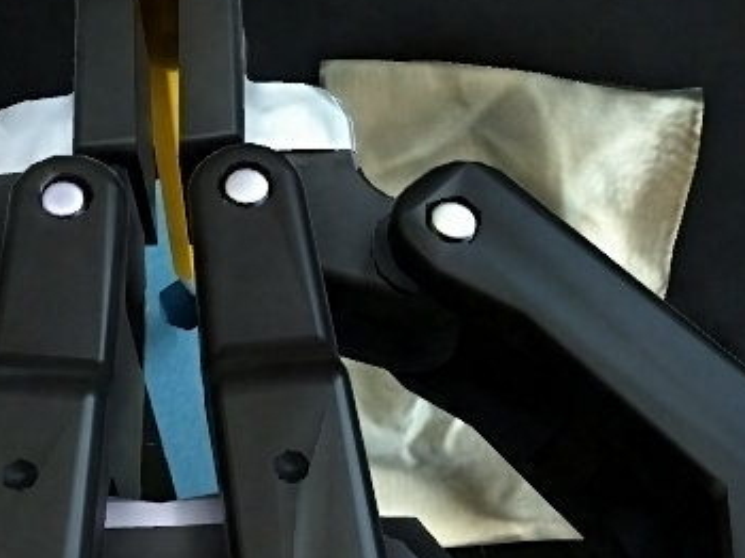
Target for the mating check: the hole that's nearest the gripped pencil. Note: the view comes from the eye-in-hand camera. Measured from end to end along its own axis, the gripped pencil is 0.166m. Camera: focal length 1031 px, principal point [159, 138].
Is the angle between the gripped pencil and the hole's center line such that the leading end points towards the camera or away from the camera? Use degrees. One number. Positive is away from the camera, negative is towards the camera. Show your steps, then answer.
If it were straight, the gripped pencil would be seen about 28° from end-on
It's seen about 27° from end-on
Its tail end leans 28 - 27 = 1° towards the camera, so its leading end points away from the camera
Answer: +1

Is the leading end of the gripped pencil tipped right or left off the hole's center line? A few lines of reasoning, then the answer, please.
Leading end at [195, 296]
50 mm back along its center line: [177, 153]
If it were straight, that would be at [158, 154]
The difference has a component of 19.0 px right
At about 6.18 px/mm, that's 19.0 / 6.18 = 3.1 mm
Its tail end leans asin(3.1 / 50) = 4° that way, so its leading end points left
Answer: Left
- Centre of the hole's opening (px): [186, 303]
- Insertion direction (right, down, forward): [0.15, 0.58, 0.80]
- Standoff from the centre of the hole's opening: 2.8 mm
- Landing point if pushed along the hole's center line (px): [197, 302]
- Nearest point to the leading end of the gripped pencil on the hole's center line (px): [184, 296]
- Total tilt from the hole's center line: 4°
